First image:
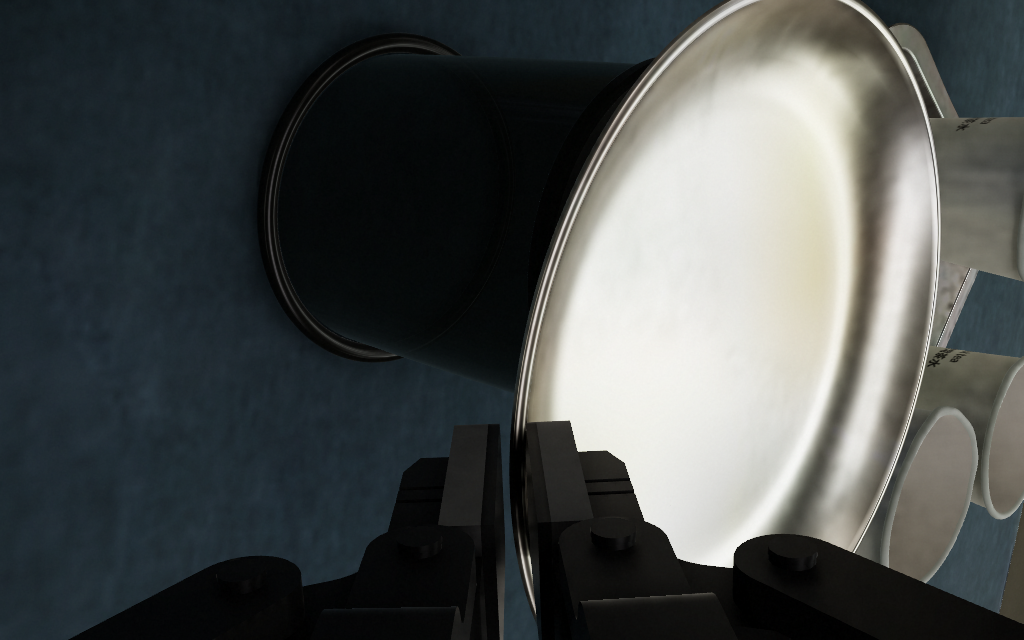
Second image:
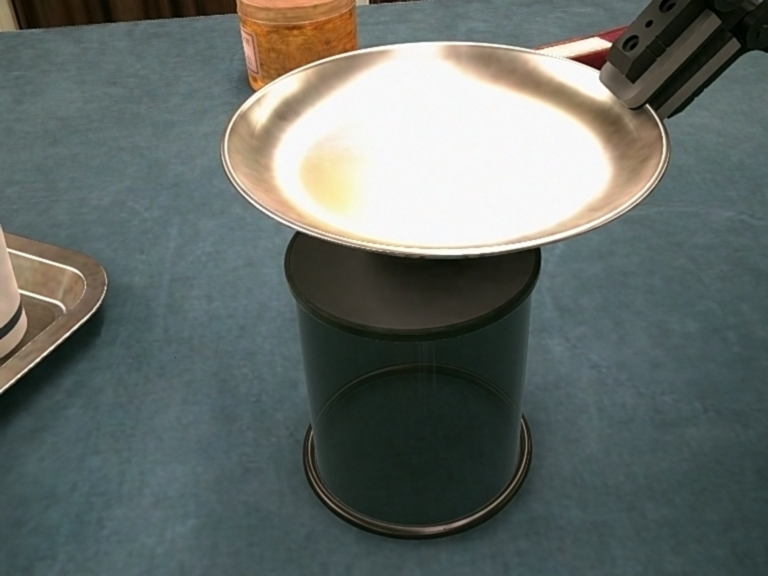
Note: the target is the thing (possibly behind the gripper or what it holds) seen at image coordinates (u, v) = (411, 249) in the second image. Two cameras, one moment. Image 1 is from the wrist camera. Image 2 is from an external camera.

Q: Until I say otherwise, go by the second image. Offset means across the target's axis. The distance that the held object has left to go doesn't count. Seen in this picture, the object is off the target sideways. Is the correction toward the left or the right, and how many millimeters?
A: Toward the left, 10.3 mm
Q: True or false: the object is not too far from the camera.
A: False
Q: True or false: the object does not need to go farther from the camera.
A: True
